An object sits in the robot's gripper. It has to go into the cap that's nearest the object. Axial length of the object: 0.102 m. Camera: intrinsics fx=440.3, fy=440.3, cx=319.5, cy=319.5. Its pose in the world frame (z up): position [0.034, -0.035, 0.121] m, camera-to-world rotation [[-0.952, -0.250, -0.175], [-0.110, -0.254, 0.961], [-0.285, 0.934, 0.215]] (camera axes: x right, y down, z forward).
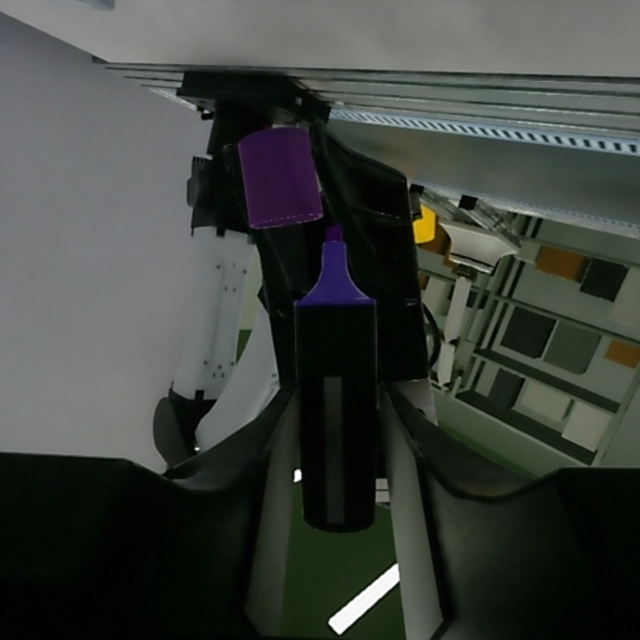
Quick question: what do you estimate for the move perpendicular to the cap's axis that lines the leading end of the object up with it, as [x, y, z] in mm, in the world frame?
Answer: [12.9, 12.8, 8.6]
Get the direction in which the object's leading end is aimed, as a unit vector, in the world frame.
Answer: [0.26, 0.27, -0.93]
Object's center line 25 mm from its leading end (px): (335, 297)
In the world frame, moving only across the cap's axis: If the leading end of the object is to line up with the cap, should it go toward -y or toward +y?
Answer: +y
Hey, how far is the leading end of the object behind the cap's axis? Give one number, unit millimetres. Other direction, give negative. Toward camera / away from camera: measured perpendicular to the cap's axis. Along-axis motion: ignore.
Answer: -12
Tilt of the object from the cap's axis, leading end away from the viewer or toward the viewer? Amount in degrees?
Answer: Away, 5.1 deg
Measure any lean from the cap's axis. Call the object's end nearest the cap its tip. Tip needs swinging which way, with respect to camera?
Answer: Toward the camera.
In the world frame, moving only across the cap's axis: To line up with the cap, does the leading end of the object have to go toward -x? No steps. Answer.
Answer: No
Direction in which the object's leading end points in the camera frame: [-0.02, -1.00, 0.02]
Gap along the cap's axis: 5 mm
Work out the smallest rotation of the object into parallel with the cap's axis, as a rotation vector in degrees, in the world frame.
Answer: [-3, -8, -3]
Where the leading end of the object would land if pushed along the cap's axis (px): (331, 208)
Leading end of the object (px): (334, 224)
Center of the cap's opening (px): (286, 221)
